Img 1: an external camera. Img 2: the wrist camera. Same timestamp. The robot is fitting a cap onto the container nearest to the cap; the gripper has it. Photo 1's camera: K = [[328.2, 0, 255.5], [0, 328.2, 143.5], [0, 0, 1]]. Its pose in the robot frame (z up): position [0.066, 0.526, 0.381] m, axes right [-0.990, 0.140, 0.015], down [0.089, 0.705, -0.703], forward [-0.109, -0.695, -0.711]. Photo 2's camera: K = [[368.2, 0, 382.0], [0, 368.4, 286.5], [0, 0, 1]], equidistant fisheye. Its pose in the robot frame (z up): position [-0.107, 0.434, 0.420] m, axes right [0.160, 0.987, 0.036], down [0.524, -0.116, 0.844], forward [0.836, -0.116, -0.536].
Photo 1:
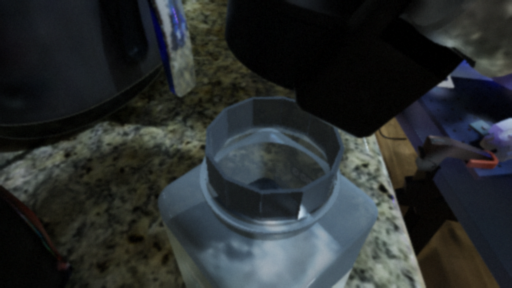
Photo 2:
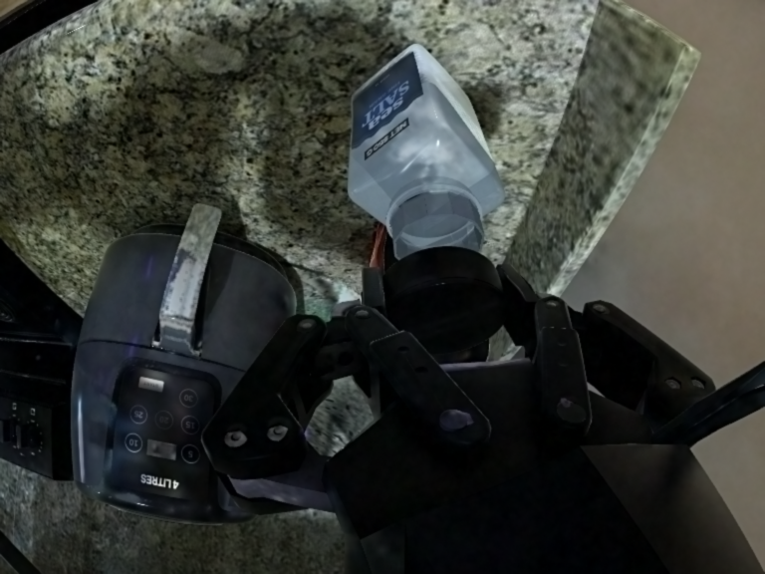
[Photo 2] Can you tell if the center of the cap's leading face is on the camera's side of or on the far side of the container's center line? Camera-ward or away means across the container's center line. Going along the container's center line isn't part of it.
Camera's side

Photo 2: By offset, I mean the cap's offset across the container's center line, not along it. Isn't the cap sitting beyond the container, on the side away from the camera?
No

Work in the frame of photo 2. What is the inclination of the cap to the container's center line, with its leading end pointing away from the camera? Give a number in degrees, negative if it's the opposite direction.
6.0

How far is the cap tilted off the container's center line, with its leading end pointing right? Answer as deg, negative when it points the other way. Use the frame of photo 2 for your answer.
-1.5
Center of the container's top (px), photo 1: [273, 138]
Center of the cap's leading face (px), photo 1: [319, 42]
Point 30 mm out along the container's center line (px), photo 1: [278, 64]
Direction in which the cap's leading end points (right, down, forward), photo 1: [-0.12, 0.69, 0.71]
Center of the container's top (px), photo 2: [439, 245]
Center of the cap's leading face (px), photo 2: [439, 288]
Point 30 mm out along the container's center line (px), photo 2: [446, 294]
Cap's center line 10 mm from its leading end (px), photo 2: [442, 307]
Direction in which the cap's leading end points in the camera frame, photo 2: [-0.04, -0.78, 0.62]
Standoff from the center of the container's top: 34.1 mm
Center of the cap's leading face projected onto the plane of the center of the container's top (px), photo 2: [431, 231]
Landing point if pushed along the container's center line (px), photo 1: [305, 128]

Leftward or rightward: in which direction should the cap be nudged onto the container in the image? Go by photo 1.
Leftward

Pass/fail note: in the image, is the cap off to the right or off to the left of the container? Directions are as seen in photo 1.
Off to the right
